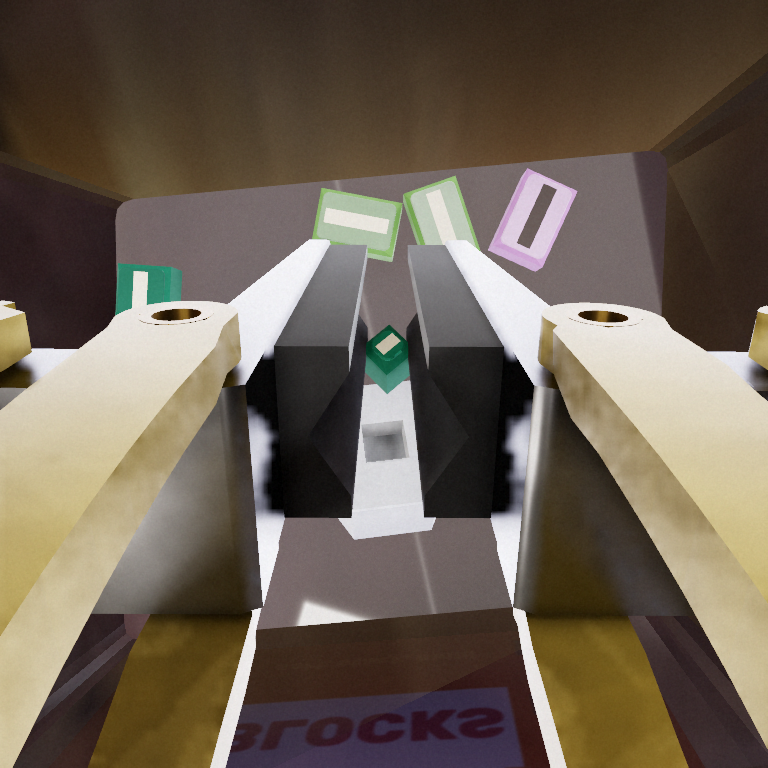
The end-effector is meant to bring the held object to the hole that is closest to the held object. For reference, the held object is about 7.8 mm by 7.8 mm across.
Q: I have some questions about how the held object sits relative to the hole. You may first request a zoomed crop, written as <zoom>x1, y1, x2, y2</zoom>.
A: <zoom>250, 280, 490, 520</zoom>
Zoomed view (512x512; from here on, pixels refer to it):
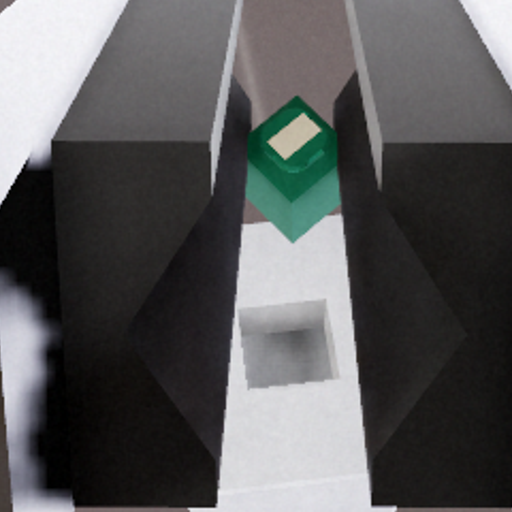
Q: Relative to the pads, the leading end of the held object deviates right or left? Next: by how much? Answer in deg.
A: Right, 1 degree
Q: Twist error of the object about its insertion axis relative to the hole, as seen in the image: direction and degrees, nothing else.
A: counterclockwise 35°
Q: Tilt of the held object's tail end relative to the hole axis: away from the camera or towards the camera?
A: Towards
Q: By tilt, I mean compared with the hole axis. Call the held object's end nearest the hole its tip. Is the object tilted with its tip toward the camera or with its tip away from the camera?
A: It's tilted 10° with its tip away from the camera.
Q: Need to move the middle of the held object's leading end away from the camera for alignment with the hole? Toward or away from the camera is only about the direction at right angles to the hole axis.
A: Yes
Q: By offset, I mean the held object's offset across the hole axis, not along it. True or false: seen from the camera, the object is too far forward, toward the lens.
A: True
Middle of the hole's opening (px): (287, 343)
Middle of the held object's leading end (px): (295, 191)
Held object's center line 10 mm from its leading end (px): (294, 145)
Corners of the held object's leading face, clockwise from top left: (238, 189), (297, 141), (352, 194), (292, 244)
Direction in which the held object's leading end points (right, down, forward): [0.01, 0.40, 0.92]
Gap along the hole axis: 34.1 mm
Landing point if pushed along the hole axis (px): (290, 355)
